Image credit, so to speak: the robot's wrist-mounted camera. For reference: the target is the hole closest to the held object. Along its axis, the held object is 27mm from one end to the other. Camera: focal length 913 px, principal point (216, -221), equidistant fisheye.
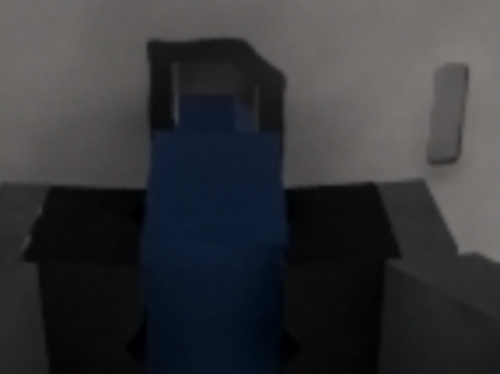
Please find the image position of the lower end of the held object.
(214, 156)

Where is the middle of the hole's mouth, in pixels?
(216, 130)

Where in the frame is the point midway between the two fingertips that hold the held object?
(214, 241)

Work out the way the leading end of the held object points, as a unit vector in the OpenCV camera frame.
[0.00, -0.22, 0.98]

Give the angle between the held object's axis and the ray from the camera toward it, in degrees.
36 deg

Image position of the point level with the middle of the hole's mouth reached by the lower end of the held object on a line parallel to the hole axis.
(214, 131)

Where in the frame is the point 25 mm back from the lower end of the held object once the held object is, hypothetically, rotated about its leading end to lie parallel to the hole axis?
(215, 301)

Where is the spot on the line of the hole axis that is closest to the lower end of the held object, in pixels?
(216, 155)

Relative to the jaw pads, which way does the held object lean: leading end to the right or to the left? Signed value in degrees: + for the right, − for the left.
0

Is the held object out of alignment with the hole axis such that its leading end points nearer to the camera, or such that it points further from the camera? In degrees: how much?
Nearer, 4 deg

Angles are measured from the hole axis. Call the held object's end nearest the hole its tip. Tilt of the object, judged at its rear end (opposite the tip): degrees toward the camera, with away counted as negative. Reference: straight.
-4°
